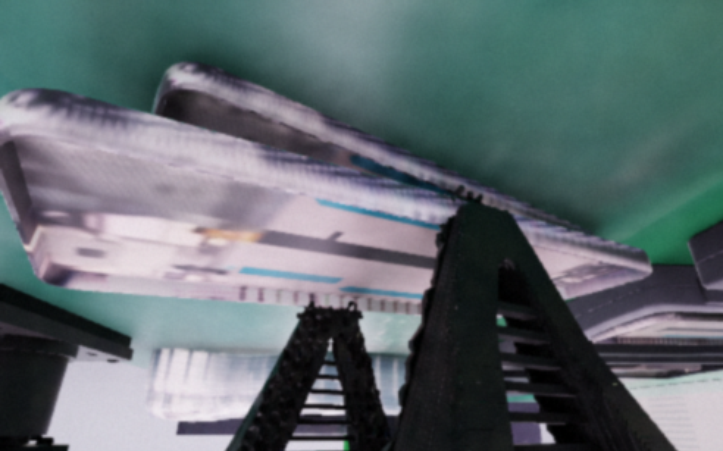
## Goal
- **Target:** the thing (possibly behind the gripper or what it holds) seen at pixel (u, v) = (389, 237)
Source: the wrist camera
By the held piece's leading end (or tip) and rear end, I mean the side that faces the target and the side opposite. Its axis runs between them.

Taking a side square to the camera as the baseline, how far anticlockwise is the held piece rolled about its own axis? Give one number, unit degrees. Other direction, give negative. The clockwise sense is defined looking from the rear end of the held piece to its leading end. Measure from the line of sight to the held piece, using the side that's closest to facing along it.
-34

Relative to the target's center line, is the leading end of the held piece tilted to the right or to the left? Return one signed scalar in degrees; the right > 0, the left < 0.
-3

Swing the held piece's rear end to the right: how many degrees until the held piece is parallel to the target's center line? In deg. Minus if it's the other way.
-3

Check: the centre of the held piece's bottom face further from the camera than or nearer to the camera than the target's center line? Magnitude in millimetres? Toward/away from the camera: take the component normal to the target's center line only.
Nearer, 24.7 mm

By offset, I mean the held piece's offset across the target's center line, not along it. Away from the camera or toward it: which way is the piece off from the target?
toward

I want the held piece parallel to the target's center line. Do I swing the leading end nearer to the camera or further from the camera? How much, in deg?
Further, 1 degree

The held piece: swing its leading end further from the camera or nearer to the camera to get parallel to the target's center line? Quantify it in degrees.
Further, 1 degree

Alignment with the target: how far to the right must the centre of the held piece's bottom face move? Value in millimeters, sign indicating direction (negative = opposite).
+2.1

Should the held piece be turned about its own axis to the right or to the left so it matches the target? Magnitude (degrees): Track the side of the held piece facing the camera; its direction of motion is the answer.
Right, 3 degrees

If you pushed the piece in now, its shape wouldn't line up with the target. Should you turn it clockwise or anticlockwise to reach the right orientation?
Turn it clockwise.
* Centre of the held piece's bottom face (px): (383, 254)
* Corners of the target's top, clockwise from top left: (162, 70), (609, 252), (469, 296), (121, 218)
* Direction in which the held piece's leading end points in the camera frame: [-0.06, -0.92, 0.39]
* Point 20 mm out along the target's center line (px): (390, 289)
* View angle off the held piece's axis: 70 degrees

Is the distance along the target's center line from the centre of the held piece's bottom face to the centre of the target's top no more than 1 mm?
No
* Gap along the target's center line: 16.6 mm
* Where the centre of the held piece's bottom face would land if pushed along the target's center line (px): (382, 205)
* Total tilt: 3 degrees
